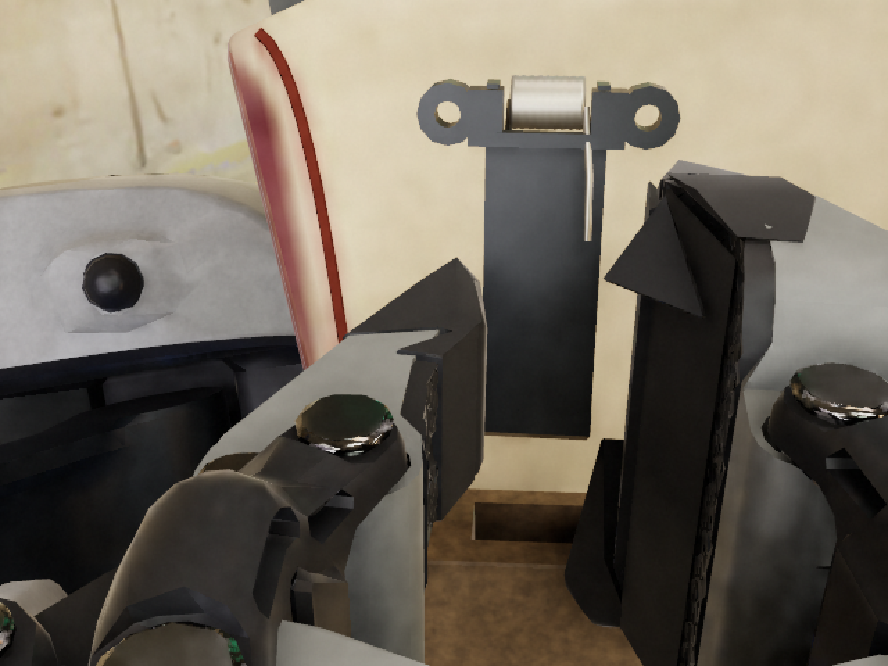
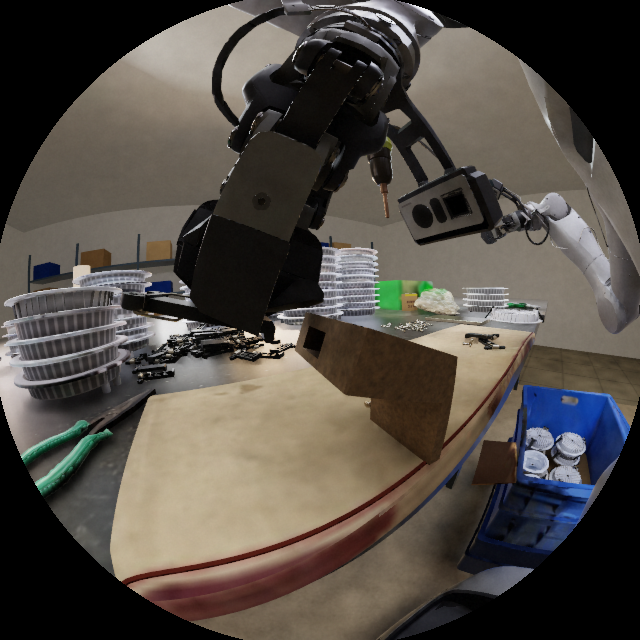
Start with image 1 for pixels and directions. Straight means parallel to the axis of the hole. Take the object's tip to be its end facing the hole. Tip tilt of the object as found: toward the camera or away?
As found, the tip is tilted 5° toward the camera.
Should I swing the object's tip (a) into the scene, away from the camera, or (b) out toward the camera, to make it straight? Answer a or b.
a
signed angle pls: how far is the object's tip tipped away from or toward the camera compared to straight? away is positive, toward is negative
-5°
